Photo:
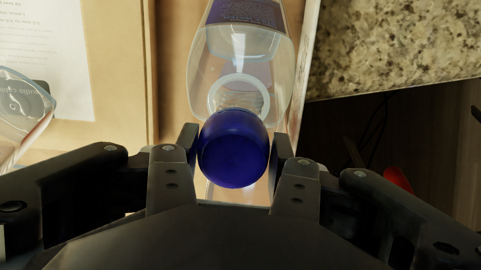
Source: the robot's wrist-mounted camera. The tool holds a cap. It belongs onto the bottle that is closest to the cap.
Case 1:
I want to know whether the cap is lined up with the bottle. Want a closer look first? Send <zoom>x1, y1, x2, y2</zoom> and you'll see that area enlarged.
<zoom>180, 70, 280, 170</zoom>
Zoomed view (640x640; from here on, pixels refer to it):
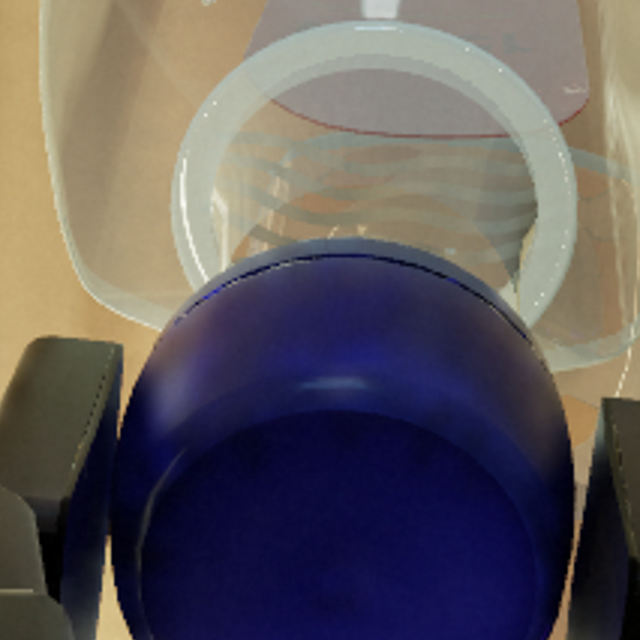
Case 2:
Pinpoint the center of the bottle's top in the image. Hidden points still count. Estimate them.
(366, 320)
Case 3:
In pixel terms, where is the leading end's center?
(348, 424)
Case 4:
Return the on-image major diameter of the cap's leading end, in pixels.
425
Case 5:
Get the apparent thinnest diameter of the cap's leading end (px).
372
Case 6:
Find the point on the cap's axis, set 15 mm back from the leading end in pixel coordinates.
(341, 529)
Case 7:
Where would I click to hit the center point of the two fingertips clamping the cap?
(339, 504)
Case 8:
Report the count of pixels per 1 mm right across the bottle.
13.2
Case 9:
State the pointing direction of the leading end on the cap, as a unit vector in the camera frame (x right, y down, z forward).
[0.02, -0.46, 0.89]
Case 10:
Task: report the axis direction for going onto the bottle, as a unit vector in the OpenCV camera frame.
[0.03, -0.51, 0.86]
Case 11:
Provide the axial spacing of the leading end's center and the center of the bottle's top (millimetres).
14.6
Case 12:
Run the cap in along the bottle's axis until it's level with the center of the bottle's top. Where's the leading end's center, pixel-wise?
(356, 326)
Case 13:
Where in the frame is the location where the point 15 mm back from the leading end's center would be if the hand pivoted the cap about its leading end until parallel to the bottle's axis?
(338, 539)
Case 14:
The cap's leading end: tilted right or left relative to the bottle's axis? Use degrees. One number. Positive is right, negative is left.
0
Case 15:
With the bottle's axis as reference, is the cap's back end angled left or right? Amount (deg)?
0°
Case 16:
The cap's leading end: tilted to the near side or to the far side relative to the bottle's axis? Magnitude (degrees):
3° to the far side
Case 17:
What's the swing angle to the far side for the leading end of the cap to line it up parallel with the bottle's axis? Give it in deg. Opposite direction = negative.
-3
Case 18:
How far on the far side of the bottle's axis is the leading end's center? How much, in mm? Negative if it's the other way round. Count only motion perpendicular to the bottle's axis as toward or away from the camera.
0.6
